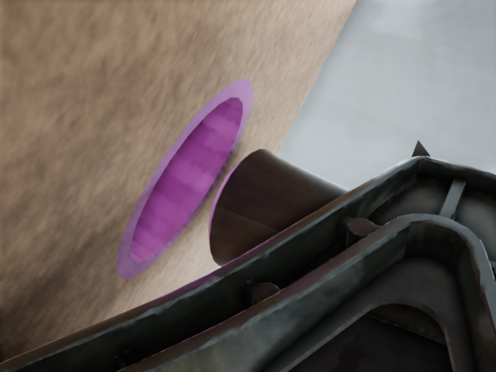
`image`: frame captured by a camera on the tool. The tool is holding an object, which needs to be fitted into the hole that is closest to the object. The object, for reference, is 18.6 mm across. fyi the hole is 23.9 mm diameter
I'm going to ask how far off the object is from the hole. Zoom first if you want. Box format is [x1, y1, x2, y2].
[90, 0, 360, 270]
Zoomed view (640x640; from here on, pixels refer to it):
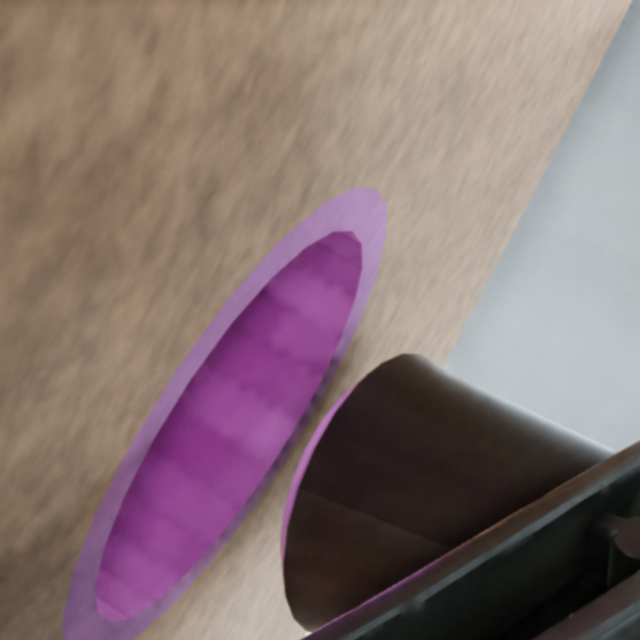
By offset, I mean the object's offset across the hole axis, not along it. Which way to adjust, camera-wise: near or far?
Near.
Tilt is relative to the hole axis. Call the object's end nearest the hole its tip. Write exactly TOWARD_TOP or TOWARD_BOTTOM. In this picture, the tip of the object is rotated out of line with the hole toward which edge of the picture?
TOWARD_BOTTOM
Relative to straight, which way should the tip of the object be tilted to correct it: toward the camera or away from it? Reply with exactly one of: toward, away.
toward
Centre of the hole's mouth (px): (237, 429)
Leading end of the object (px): (344, 484)
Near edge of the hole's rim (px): (180, 394)
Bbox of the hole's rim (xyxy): [95, 231, 362, 622]
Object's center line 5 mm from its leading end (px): (411, 511)
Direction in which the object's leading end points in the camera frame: [-0.84, -0.32, 0.44]
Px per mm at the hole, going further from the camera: 4.7
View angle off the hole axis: 76 degrees
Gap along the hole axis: 3.9 mm
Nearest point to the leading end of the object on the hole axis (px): (298, 468)
